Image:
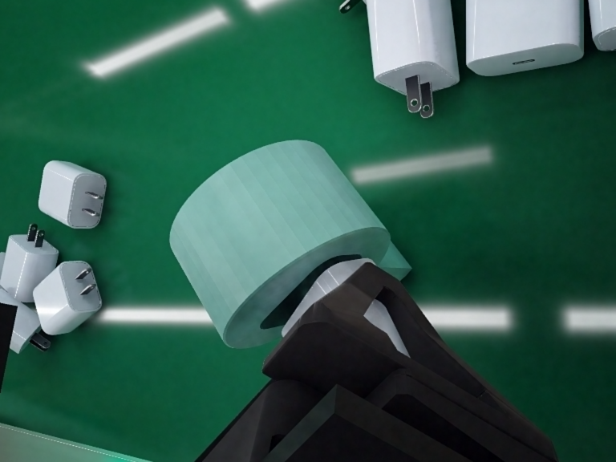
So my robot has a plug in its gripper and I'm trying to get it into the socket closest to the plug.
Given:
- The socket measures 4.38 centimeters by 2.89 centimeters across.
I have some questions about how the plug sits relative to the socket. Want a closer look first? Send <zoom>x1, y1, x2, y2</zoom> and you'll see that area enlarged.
<zoom>220, 190, 410, 380</zoom>
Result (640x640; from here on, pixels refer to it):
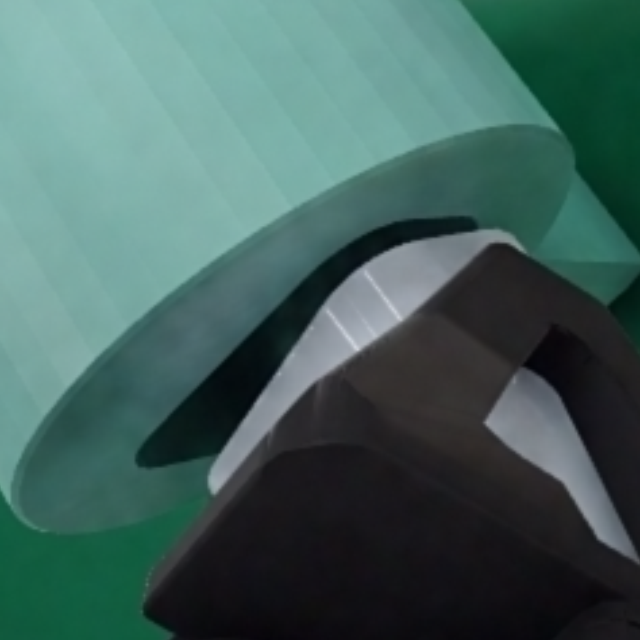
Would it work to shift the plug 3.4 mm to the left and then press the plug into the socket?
No. Tilt the plug's tail end 6° away from the viewer, pivoting on its leading end. Roll it 11° clockwise, as seen from its tail end. Then make that move, and slide it straight in.
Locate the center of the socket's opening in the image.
(307, 344)
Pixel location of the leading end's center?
(356, 360)
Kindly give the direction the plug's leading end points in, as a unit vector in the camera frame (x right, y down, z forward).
[-0.52, -0.70, 0.48]
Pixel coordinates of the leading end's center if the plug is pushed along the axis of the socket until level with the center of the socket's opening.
(332, 326)
